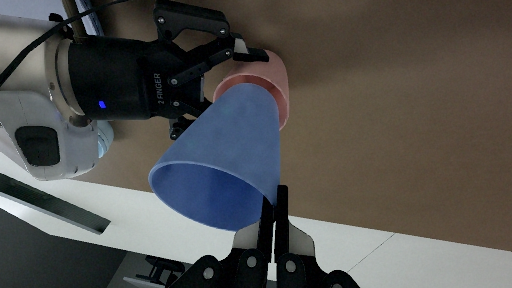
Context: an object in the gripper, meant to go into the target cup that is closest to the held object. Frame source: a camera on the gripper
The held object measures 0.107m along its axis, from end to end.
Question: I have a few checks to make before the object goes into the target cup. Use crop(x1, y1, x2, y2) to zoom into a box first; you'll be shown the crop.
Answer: crop(100, 10, 340, 250)
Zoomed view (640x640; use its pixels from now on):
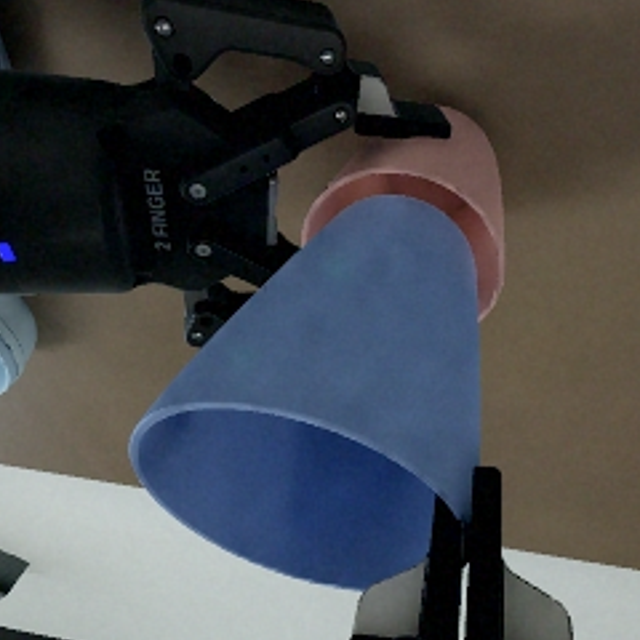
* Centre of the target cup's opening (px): [400, 267]
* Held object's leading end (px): [401, 260]
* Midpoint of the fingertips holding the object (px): [469, 487]
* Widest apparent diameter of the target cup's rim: 196 px
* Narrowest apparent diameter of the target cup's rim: 160 px
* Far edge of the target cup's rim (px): [377, 334]
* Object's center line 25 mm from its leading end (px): [384, 302]
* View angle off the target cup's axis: 36°
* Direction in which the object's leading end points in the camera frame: [0.21, -0.70, 0.69]
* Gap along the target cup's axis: 2.1 mm
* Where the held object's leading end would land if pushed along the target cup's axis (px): [402, 257]
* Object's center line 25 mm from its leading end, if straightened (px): [387, 301]
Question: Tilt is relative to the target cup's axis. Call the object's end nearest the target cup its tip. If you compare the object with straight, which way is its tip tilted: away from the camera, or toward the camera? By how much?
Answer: Toward the camera, 2 degrees
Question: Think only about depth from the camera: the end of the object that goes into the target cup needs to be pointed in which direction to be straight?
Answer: Away from the camera
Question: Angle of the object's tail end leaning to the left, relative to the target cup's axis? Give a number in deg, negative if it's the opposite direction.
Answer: +2
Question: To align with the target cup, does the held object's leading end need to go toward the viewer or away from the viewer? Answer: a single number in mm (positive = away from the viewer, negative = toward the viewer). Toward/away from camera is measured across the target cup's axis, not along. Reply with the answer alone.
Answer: +4.6
